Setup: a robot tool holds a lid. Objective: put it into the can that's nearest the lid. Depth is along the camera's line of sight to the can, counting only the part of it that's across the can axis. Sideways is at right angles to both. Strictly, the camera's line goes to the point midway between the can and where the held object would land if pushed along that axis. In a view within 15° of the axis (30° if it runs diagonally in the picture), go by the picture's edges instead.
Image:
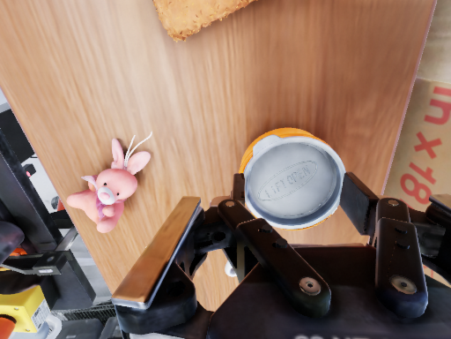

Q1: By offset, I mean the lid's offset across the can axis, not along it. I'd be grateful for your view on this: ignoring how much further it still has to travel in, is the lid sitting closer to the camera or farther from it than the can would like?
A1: closer
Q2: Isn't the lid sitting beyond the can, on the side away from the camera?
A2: No
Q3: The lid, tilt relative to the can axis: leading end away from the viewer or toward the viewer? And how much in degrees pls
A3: Away, 9°
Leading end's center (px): [290, 180]
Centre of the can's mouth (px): [299, 199]
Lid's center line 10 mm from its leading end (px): [293, 187]
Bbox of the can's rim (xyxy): [258, 164, 341, 229]
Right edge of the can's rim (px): [340, 184]
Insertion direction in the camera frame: [-0.01, -0.51, 0.86]
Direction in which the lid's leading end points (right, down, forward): [0.06, -0.39, 0.92]
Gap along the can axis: 8.7 mm
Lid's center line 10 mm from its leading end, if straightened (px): [293, 189]
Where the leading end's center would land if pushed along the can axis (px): [287, 174]
